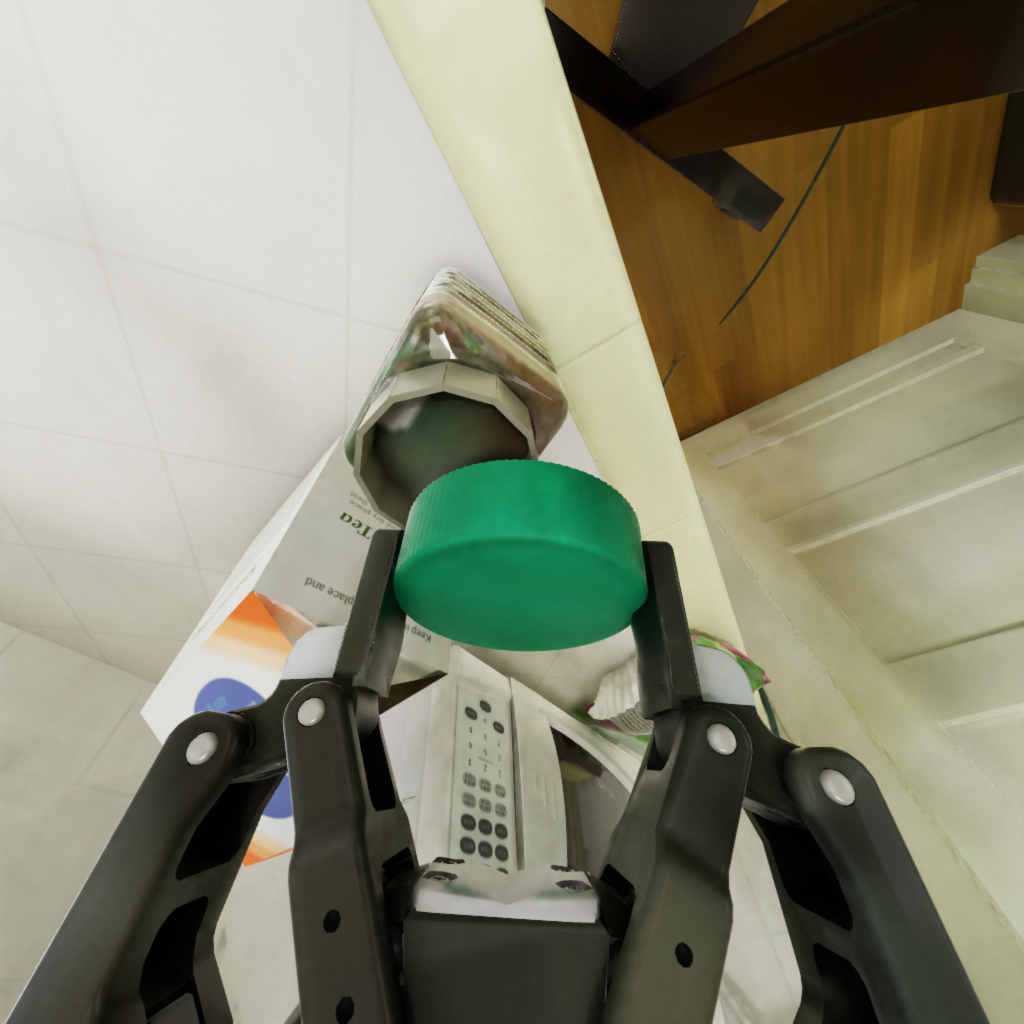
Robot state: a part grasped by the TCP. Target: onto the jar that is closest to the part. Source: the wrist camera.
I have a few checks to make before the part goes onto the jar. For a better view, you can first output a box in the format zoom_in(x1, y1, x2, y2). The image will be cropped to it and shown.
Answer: zoom_in(270, 220, 750, 700)
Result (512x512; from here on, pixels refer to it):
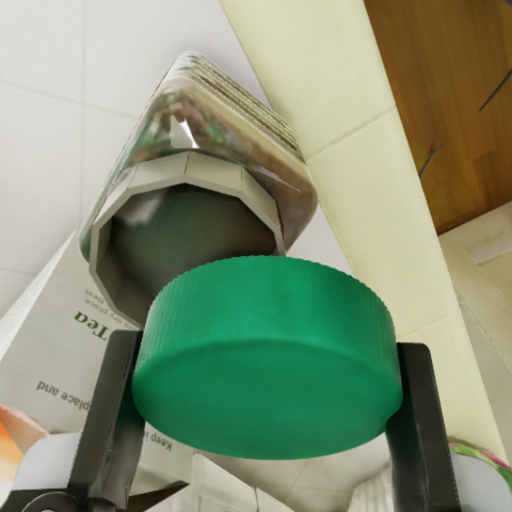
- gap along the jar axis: 22.0 mm
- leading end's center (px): (269, 342)
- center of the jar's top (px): (190, 272)
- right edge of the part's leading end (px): (388, 352)
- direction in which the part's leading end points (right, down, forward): [0.06, -0.78, 0.63]

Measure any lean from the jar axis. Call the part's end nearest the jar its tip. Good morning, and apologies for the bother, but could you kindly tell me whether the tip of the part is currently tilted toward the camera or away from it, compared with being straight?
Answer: Toward
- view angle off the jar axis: 34°

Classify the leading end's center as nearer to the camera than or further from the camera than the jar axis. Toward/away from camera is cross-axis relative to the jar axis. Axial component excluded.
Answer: further

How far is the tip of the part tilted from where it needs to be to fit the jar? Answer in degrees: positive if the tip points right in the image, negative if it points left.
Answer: +6°

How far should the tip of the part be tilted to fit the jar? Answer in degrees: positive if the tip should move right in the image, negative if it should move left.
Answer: -6°
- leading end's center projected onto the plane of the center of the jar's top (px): (264, 294)
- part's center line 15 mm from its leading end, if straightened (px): (273, 383)

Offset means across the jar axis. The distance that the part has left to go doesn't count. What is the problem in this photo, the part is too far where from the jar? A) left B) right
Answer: B
